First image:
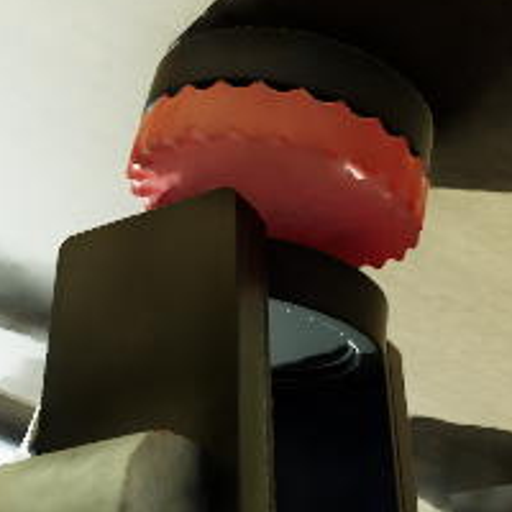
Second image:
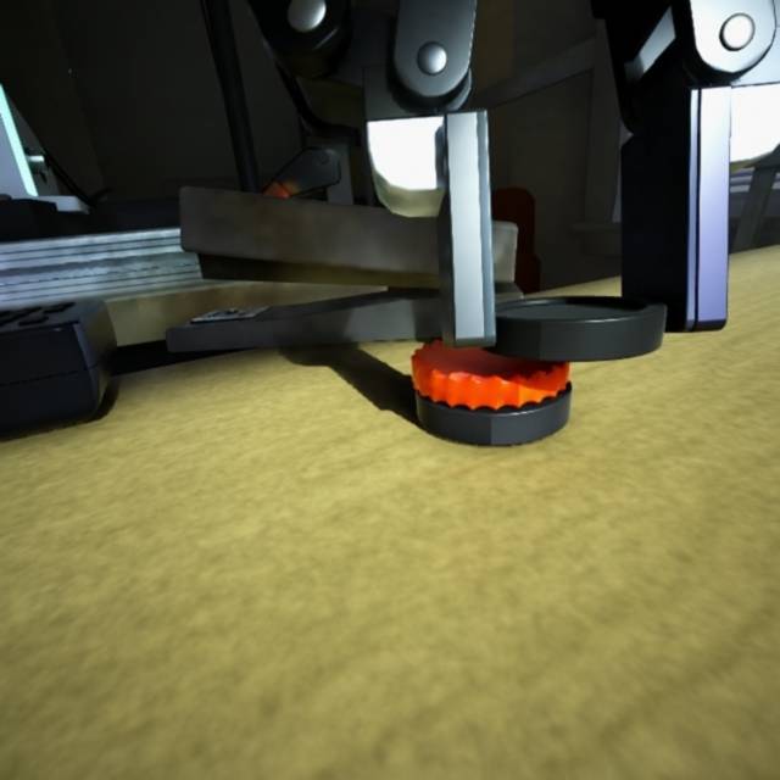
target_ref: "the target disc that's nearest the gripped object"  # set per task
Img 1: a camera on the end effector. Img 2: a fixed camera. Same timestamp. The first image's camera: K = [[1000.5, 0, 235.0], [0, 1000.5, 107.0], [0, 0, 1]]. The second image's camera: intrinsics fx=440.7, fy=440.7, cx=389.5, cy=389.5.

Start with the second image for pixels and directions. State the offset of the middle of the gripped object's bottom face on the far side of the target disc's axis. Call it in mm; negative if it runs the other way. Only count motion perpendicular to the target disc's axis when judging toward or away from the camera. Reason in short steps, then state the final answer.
The second image: leading end at (561, 341), target disc at (487, 350)
The first image: leading end at (251, 289), target disc at (269, 213)
Let g be the gap along the axis, d the offset away from the second image's camera, and s the offset to the right in the second image
s ≈ 14.0 mm
In the second image it looks 1.4 mm out along the axis: 0.96 g + 0.29 d - 0.02 s = 1.4
In the first image it looks -0.1 mm across the axis (right is positive): 0.94 d + 0.34 s = -0.1
Solving: g = 3.3 mm, d = -5.2 mm
Answer: -5.2
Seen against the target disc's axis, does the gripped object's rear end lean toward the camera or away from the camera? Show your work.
If it were straight, the gripped object would be seen about 74° from end-on
It's seen about 78° from end-on
Its rear end leans 78 - 74 = 4° away from the camera, so its leading end points toward the camera
Answer: away
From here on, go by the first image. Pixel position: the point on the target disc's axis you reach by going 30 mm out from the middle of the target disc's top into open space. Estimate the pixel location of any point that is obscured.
(201, 506)
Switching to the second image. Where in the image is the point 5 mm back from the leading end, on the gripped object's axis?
(563, 314)
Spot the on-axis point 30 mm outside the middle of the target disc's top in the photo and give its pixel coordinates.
(486, 193)
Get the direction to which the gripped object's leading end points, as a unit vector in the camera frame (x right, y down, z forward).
[0.07, 0.95, 0.30]
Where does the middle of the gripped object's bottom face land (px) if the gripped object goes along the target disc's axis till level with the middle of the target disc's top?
(561, 358)
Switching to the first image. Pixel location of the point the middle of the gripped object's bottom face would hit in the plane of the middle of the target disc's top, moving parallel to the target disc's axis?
(257, 263)
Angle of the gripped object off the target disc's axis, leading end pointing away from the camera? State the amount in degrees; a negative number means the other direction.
+1
